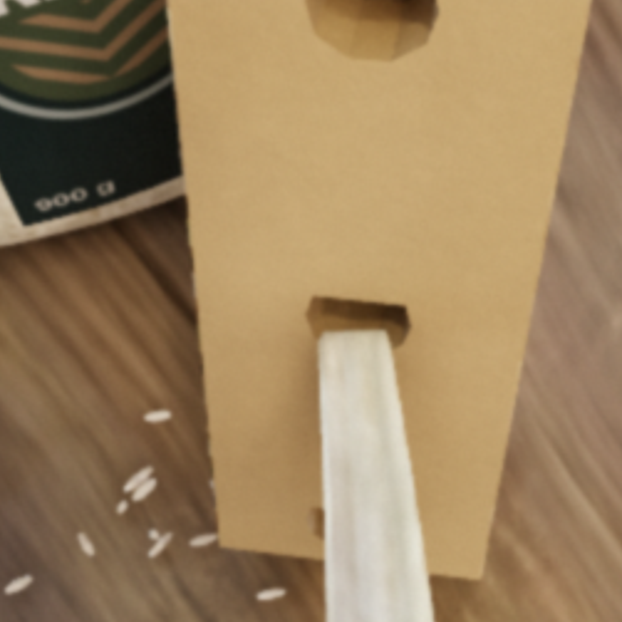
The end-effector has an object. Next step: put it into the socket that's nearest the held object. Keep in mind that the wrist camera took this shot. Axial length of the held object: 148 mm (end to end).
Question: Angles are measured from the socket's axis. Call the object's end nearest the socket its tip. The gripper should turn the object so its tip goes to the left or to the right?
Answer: So the tip goes to the right.
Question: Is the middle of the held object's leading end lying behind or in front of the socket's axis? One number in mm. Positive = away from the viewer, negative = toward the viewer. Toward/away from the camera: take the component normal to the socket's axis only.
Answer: -0.1
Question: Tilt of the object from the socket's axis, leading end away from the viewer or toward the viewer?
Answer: away
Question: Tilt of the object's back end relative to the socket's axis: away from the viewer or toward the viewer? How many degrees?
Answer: 9.2° toward
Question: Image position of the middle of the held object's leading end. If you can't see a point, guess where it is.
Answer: [353, 341]
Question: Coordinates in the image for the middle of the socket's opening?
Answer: [357, 328]
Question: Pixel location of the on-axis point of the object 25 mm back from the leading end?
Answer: [365, 455]
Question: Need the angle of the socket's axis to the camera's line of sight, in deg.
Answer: 40.3
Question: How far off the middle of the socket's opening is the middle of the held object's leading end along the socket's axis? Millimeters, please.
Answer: 2.9 mm
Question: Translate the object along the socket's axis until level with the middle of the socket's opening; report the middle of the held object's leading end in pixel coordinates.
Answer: [356, 327]
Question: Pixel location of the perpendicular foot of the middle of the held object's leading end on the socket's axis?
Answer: [354, 342]
